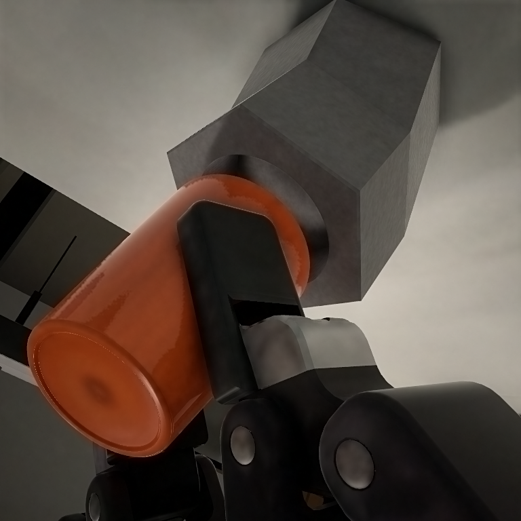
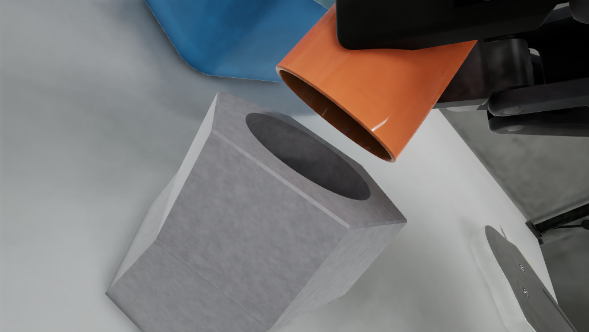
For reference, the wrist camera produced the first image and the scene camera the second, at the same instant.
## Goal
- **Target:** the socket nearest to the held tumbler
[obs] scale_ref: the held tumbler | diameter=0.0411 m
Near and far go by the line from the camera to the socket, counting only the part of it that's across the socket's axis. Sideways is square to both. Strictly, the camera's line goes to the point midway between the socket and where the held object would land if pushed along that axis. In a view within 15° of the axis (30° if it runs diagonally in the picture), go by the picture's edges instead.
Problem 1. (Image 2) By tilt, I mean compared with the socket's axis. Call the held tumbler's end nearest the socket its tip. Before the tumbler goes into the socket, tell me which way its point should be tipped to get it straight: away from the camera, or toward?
Away
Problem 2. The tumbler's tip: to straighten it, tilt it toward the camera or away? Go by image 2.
Away, by 13°.
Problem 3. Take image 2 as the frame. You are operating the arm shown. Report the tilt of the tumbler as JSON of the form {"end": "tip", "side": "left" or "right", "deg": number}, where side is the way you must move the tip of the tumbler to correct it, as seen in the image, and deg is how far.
{"end": "tip", "side": "right", "deg": 5}
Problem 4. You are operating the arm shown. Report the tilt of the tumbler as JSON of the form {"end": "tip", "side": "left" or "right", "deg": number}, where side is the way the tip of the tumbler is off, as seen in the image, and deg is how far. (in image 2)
{"end": "tip", "side": "left", "deg": 5}
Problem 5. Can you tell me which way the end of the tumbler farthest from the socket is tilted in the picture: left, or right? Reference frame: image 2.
Right
